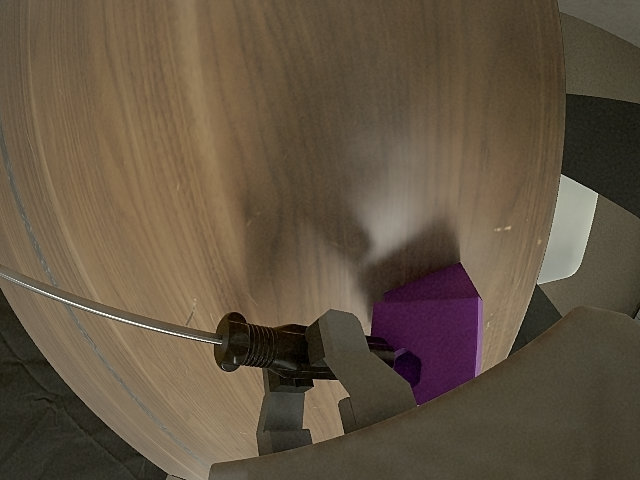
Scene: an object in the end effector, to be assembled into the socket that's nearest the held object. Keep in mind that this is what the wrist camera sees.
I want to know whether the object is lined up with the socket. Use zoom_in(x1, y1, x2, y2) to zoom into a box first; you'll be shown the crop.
zoom_in(230, 240, 470, 480)
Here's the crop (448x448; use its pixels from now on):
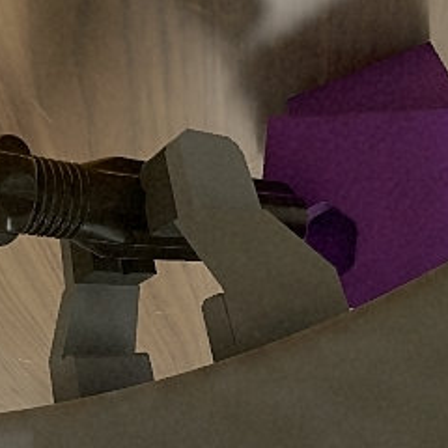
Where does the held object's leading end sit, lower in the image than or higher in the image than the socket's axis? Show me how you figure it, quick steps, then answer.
Leading end at (285, 221), socket at (320, 243)
Gap along the axis ≈ 2.7 mm
Pushed straight in, it lands at (290, 221)
Its miss has a component of 21.9 px up in the image
Scale that way ≈ 3.42 px/mm
Offset = 21.9 / 3.42 = 6.4 mm
=> Higher
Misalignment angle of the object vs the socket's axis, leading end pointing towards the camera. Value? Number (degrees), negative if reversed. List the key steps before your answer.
If it were straight, the object would be seen about 28° from end-on
It's seen about 40° from end-on
Its tail end leans 40 - 28 = 12° farther from the camera, so its leading end points closer to the camera
=> +12
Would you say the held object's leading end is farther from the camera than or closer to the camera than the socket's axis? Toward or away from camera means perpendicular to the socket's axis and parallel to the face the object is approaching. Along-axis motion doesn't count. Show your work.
Leading end at (285, 221), socket at (320, 243)
Gap along the axis ≈ 2.7 mm
Pushed straight in, it lands at (290, 221)
Its miss has a component of 30.9 px farther from the camera
Scale that way ≈ 3.12 px/mm
Offset = 30.9 / 3.12 = 9.9 mm
=> Farther
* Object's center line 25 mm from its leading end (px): (222, 217)
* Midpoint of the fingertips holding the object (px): (139, 182)
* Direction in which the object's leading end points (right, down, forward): [0.79, 0.31, 0.53]
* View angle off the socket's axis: 25°
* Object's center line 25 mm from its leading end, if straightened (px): (238, 218)
